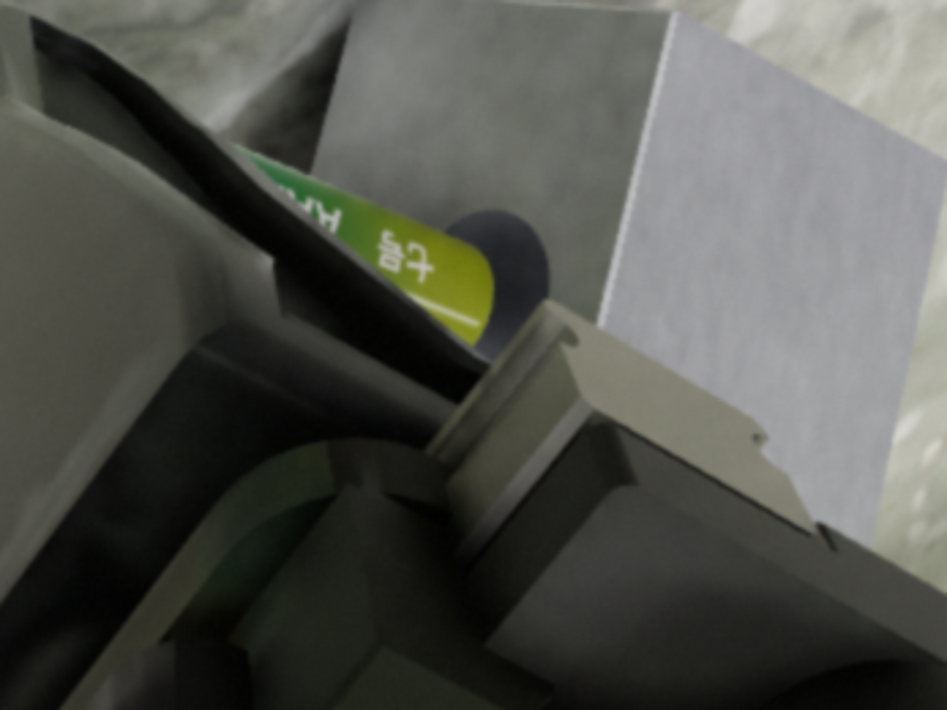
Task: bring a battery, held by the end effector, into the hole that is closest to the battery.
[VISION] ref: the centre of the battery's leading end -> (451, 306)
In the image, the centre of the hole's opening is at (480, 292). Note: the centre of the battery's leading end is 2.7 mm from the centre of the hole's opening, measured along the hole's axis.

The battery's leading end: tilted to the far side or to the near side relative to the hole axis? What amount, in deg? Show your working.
If it were straight, the battery would be seen about 41° from end-on
It's seen about 50° from end-on
Its tail end leans 50 - 41 = 9° to the far side, so its leading end points to the near side
=> 9° to the near side
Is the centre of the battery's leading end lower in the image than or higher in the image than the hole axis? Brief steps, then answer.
Leading end at (451, 306), hole at (480, 292)
Gap along the axis ≈ 2.7 mm
Pushed straight in, it lands at (472, 314)
Its miss has a component of 23.0 px toward the bottom of the picture
Scale that way ≈ 12.57 px/mm
Offset = 23.0 / 12.57 = 1.8 mm
=> Lower
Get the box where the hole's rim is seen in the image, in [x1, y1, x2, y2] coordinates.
[414, 209, 549, 377]
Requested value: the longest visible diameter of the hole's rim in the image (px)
171
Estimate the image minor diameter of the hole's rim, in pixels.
131
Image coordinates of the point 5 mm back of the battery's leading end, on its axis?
(405, 288)
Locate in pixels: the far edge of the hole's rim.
(420, 270)
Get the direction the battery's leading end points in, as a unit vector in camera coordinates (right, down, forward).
[0.76, 0.37, 0.54]
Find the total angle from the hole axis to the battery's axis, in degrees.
9
